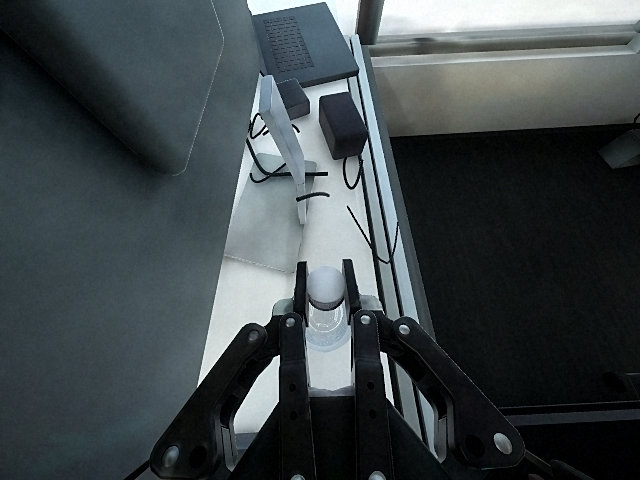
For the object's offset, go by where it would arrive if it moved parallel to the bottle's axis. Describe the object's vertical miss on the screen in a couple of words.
Too far up
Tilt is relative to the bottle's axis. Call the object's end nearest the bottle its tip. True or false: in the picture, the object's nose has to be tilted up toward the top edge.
True
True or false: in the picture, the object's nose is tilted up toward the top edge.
False
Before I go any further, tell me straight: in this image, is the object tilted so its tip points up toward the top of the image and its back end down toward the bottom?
No
